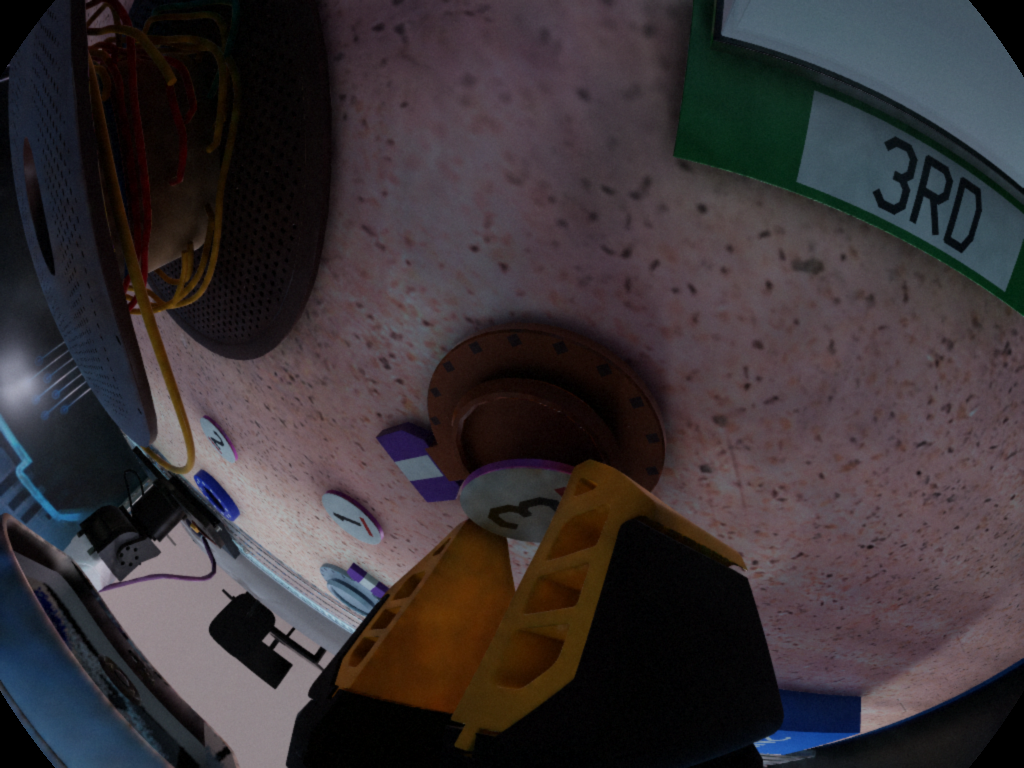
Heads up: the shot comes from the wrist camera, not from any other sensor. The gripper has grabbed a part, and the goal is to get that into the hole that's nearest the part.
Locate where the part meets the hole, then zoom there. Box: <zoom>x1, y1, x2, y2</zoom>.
<zoom>360, 320, 660, 620</zoom>
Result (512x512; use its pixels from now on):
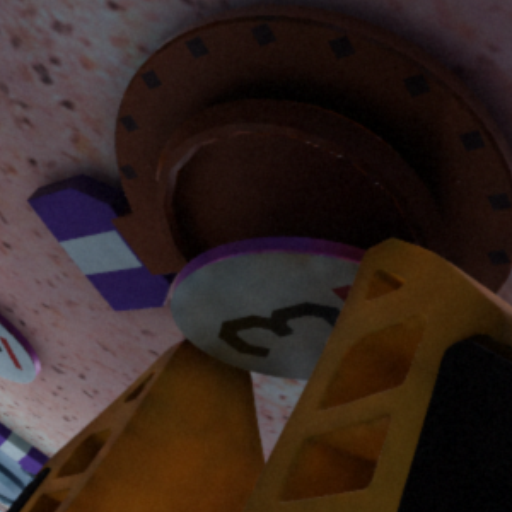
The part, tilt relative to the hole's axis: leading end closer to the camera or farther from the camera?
closer
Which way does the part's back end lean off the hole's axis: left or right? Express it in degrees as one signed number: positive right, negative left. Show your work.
Leading end at x=300, y=309
10 mm back along its center line: x=293, y=365
If it were straight, that would be at x=277, y=357
The difference has a component of 18.2 px right
At about 6.68 px/mm, that's 18.2 / 6.68 = 2.7 mm
Its back end leans asin(2.7 / 10) = 16° that way, so its leading end points left
Final answer: 16
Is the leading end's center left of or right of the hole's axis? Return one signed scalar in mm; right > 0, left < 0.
6.5
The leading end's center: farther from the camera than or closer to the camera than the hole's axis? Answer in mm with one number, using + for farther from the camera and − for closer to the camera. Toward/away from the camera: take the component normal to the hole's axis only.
5.0
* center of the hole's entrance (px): x=285, y=244
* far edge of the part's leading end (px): x=269, y=359
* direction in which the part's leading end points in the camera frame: [0.12, -0.68, 0.72]
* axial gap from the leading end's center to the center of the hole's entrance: 6.7 mm
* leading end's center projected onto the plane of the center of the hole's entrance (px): x=313, y=279
